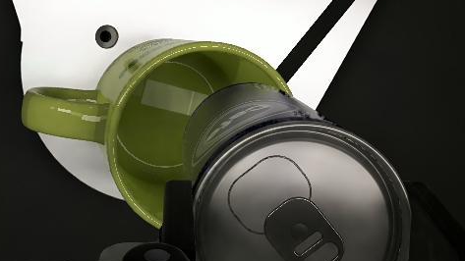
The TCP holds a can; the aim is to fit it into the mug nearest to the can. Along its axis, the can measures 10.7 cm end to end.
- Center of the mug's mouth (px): (207, 142)
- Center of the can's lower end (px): (248, 148)
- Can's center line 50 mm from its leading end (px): (266, 177)
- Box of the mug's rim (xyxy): [115, 50, 295, 231]
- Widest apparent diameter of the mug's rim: 185 px
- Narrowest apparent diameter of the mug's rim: 176 px
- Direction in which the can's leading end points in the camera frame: [0.03, -0.13, 0.99]
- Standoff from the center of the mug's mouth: 34.9 mm
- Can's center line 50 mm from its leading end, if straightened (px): (298, 177)
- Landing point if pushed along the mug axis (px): (223, 133)

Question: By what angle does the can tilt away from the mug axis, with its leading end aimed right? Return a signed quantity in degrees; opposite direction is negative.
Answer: 11.6

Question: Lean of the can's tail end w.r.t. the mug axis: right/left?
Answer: Left

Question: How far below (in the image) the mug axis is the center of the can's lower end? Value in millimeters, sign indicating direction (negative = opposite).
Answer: -3.8

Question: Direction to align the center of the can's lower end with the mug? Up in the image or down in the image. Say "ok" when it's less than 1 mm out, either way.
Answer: Down
